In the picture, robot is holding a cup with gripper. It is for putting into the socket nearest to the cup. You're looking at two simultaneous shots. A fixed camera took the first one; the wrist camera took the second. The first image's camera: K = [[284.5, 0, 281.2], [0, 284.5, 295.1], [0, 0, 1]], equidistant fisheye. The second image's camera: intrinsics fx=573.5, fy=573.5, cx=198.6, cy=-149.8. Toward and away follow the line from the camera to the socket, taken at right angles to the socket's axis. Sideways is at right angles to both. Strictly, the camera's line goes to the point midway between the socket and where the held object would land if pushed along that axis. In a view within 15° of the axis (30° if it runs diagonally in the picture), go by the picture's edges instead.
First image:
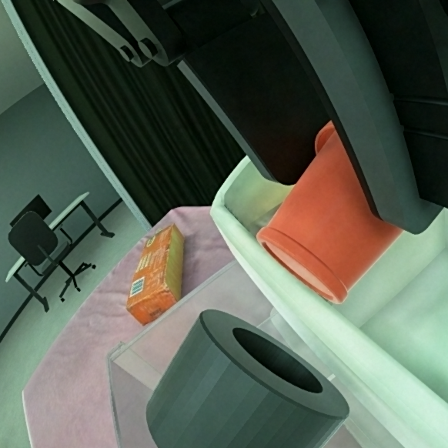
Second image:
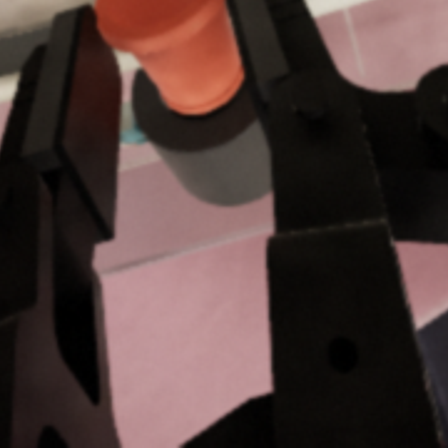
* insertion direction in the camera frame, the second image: [0.34, 0.78, 0.52]
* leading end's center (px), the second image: (203, 75)

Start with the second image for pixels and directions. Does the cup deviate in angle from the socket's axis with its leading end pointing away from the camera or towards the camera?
towards

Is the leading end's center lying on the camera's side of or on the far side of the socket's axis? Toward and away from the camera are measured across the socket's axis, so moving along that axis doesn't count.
camera's side

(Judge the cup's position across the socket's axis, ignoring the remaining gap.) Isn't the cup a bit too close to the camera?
Yes
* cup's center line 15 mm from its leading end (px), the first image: (342, 214)
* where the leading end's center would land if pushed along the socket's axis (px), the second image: (229, 120)
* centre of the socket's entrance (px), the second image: (203, 72)
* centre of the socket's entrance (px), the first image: (278, 359)
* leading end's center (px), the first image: (297, 271)
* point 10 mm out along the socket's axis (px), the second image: (191, 51)
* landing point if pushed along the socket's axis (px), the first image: (241, 353)
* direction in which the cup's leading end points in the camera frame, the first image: [-0.63, 0.78, -0.03]
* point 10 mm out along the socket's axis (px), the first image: (301, 326)

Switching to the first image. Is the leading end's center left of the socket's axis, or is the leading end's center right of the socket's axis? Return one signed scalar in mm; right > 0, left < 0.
-7.5

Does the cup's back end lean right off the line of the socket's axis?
yes

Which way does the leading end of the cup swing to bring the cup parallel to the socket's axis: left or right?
right
